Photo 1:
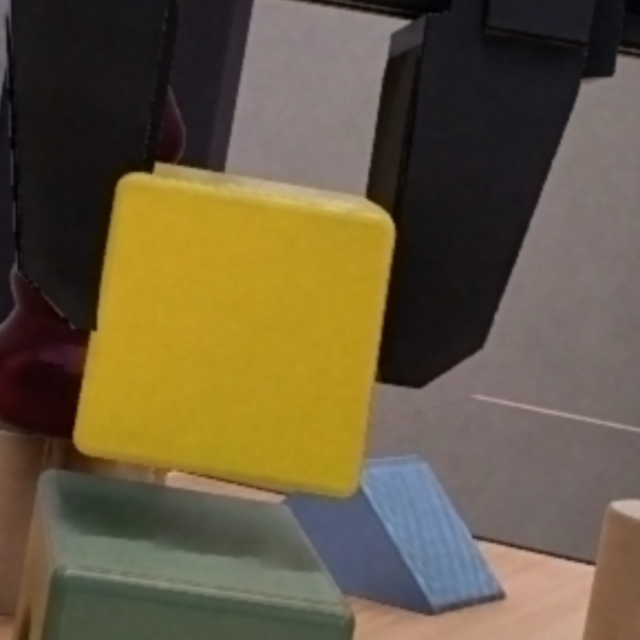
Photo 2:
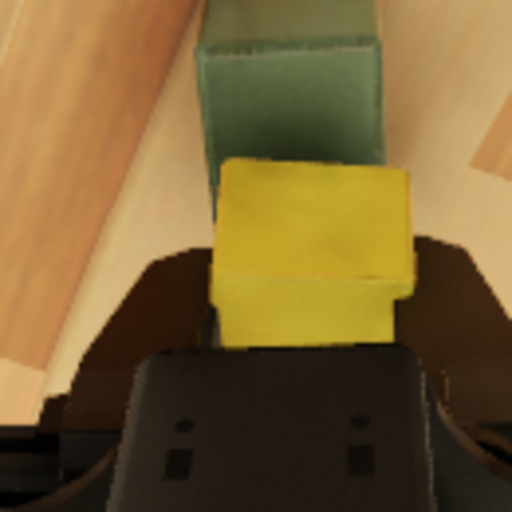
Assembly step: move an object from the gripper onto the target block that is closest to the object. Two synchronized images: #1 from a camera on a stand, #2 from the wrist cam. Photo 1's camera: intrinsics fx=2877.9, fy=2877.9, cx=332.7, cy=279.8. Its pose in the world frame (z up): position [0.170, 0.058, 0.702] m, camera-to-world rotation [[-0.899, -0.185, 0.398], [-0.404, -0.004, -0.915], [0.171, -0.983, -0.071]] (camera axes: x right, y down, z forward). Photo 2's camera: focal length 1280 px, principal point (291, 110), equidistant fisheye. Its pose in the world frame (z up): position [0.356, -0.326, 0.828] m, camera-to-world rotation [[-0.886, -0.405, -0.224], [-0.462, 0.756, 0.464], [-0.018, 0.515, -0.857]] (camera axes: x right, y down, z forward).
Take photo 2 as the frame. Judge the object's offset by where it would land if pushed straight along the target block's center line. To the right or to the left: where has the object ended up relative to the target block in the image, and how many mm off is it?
To the right, 2 mm

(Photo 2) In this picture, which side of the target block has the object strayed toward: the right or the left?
It has strayed toward the right.

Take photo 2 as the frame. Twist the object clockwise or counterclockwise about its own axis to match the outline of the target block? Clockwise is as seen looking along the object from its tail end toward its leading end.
Counterclockwise

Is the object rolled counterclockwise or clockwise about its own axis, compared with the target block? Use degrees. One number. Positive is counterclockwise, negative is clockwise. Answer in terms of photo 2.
-7

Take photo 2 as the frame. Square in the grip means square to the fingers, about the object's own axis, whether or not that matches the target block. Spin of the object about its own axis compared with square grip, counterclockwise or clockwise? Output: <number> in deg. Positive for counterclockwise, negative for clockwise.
-7

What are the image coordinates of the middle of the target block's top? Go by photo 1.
(185, 530)

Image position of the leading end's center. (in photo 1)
(218, 457)

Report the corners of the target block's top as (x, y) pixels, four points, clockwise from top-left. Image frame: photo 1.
(40, 464), (292, 502), (360, 610), (53, 564)

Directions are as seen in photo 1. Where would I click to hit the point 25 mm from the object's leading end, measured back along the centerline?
(257, 224)

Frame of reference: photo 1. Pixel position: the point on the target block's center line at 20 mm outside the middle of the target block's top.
(217, 345)

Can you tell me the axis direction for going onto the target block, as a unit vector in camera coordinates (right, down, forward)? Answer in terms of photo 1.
[-0.17, 0.98, 0.07]

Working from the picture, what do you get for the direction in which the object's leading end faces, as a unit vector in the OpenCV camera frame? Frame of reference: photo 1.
[-0.17, 0.98, 0.08]

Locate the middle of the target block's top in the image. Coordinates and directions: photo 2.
(298, 206)

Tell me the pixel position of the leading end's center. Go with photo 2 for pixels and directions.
(311, 234)

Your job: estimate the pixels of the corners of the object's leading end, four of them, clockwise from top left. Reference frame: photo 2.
(223, 155), (410, 165), (392, 307), (219, 298)

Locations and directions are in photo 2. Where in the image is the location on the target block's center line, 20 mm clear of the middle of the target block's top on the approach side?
(297, 280)

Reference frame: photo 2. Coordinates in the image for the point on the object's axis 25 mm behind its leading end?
(309, 337)

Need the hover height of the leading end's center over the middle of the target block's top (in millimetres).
8 mm

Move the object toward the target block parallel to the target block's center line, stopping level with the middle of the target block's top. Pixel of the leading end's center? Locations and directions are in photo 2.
(311, 205)

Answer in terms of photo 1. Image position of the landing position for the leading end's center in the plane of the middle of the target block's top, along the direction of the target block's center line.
(205, 533)
